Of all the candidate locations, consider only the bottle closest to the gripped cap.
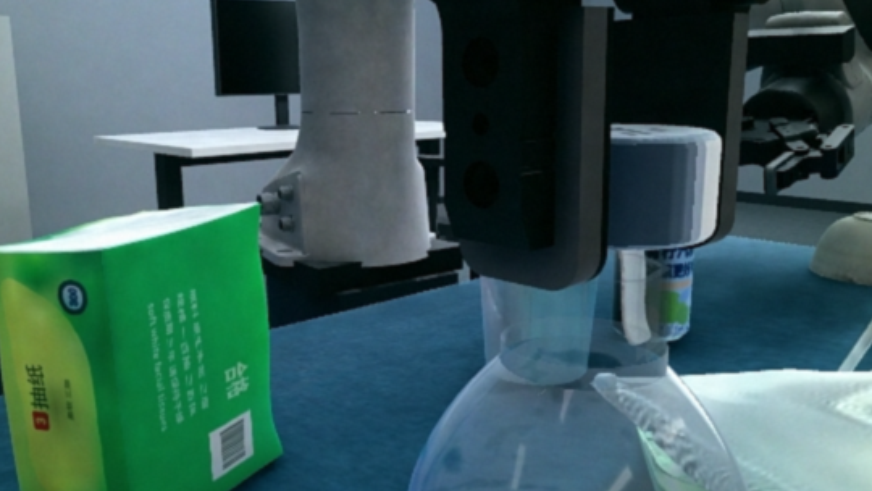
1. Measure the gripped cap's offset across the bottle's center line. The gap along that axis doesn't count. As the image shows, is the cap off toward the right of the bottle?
Yes
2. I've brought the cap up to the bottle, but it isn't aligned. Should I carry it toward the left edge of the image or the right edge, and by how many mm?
The left edge, 3.6 mm
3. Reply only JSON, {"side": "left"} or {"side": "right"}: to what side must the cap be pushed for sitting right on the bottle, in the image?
{"side": "left"}
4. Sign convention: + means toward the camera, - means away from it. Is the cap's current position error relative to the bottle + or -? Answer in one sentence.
The error is -.
